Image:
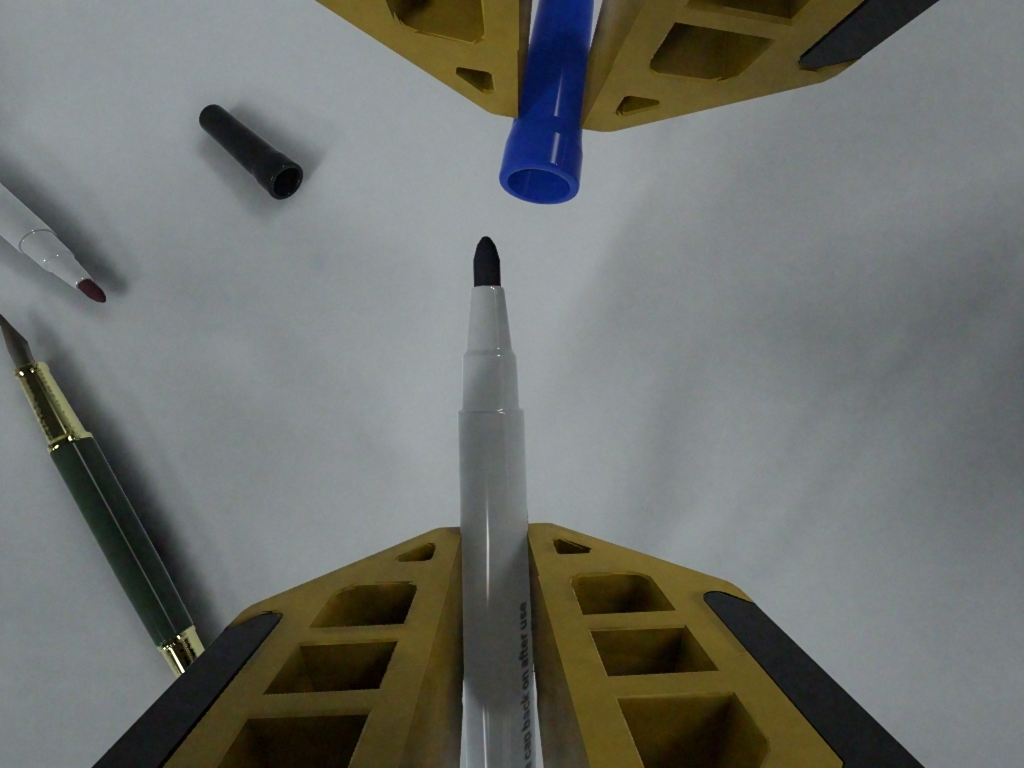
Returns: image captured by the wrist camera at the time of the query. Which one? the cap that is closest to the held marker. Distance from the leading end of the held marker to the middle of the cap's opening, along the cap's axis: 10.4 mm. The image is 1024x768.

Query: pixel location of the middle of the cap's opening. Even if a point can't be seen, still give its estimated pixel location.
[538, 186]

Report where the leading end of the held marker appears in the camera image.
[485, 236]

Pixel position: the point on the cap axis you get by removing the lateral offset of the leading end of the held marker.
[529, 244]

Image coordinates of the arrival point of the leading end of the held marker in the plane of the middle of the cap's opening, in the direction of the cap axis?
[495, 178]

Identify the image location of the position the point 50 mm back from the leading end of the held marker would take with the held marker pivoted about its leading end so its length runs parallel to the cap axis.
[437, 538]

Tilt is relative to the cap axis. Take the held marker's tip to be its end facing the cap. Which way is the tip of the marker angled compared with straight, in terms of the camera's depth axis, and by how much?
Toward the camera, 7°

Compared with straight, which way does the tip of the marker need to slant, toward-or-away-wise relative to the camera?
Away from the camera

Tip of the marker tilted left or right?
Left

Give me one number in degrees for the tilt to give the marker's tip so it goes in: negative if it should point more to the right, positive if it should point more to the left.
-11°

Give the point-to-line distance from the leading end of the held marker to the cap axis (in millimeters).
7.5 mm
